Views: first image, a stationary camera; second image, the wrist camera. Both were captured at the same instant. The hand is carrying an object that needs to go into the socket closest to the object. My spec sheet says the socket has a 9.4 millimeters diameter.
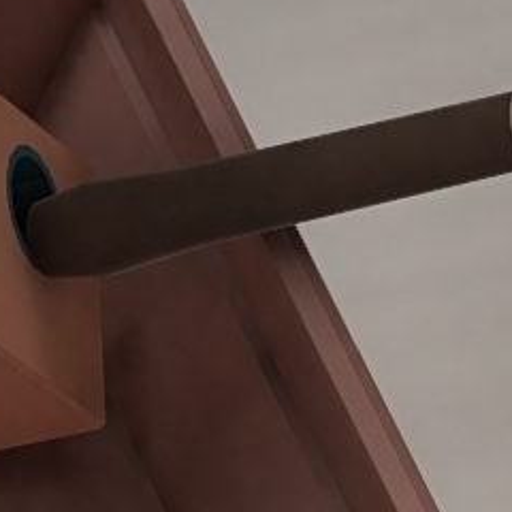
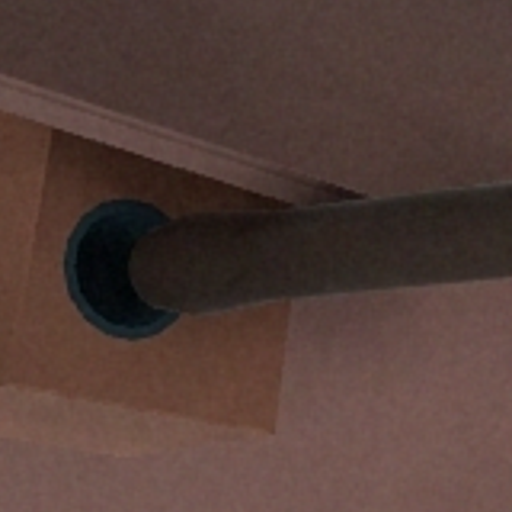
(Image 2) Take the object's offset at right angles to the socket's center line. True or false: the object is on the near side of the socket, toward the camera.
False
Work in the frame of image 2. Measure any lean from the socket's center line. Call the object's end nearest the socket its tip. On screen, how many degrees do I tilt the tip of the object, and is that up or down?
4°, down
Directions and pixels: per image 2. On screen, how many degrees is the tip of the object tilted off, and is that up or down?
4°, up
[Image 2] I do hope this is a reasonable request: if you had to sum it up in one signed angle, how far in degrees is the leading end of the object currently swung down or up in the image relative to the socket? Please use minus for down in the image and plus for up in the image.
+4°
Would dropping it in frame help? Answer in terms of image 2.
No
